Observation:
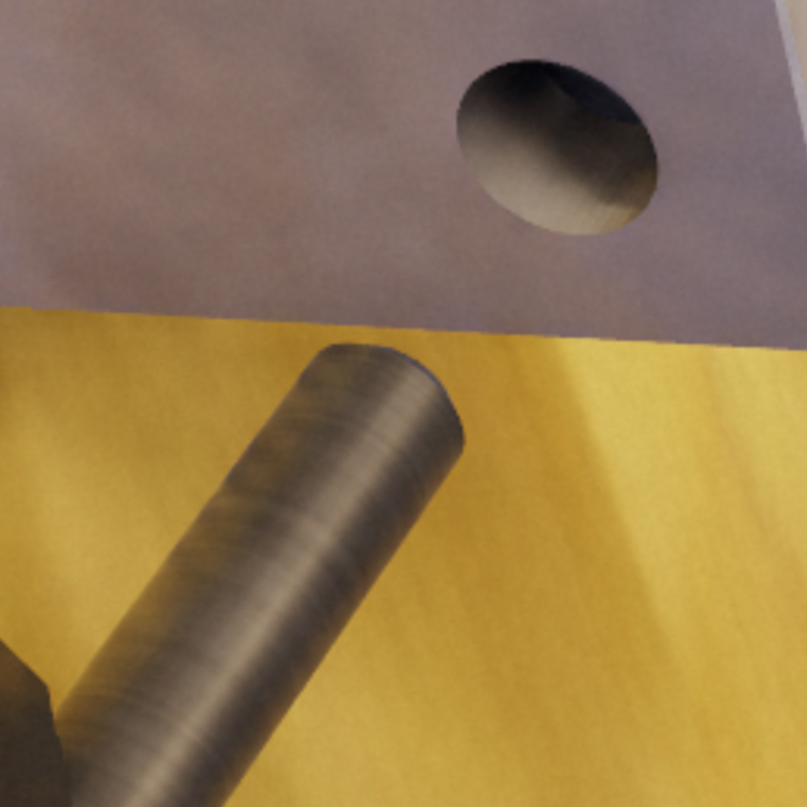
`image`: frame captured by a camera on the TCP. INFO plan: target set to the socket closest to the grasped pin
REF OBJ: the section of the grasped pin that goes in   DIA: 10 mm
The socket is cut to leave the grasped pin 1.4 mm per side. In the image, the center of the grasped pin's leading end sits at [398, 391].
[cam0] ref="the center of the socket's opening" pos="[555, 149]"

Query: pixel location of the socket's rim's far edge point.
[514, 214]

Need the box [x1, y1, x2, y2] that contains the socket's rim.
[456, 60, 658, 234]

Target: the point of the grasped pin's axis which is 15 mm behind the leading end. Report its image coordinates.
[264, 580]

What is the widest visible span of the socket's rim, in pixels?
215

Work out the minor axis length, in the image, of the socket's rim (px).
157

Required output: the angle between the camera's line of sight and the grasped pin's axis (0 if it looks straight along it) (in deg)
55

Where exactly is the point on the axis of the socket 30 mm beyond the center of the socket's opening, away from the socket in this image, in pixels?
[338, 493]

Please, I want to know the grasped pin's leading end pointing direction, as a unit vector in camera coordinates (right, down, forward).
[0.53, -0.71, 0.46]

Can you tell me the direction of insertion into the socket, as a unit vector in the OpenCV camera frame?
[0.48, -0.70, 0.54]

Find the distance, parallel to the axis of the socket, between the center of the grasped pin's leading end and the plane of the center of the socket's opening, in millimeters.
19 mm

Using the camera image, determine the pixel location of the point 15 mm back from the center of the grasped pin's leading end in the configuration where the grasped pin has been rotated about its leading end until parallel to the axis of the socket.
[280, 576]

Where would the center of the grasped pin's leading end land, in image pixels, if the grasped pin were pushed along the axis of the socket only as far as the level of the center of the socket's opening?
[528, 184]

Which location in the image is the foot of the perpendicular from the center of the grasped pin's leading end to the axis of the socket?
[423, 358]

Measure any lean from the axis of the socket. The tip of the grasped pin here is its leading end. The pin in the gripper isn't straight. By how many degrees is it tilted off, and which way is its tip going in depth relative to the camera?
5°, tip toward the camera

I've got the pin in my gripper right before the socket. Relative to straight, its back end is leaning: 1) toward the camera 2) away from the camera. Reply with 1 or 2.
2

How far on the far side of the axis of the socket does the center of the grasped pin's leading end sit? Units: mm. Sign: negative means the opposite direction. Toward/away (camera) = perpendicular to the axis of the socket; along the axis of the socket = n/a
+4

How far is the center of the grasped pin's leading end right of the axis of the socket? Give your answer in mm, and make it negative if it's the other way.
0

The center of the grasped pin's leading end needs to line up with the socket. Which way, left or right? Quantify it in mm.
0 mm

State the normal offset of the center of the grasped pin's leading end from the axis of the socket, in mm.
4

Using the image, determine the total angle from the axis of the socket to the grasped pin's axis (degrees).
5
